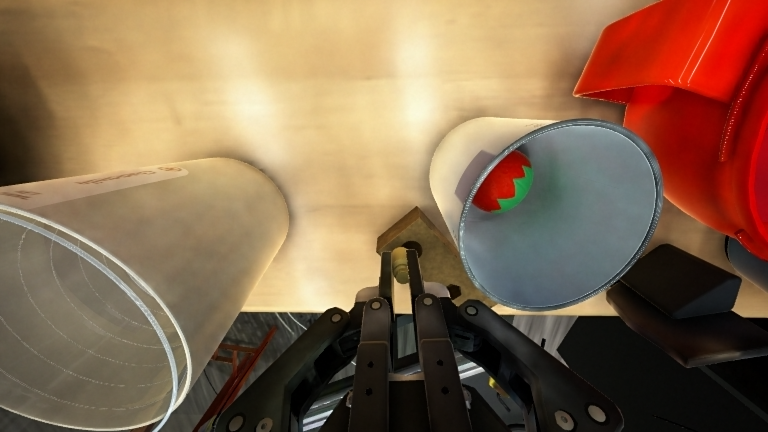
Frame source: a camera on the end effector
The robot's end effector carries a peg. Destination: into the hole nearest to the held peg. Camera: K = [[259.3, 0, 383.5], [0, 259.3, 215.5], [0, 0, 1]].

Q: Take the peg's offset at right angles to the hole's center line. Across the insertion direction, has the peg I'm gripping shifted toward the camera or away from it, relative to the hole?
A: It has shifted toward the camera.

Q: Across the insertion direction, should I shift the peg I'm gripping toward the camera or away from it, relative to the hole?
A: I should shift it away from the camera.

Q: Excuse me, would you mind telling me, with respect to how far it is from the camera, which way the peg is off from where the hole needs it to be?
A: Too near the camera

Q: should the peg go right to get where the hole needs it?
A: yes
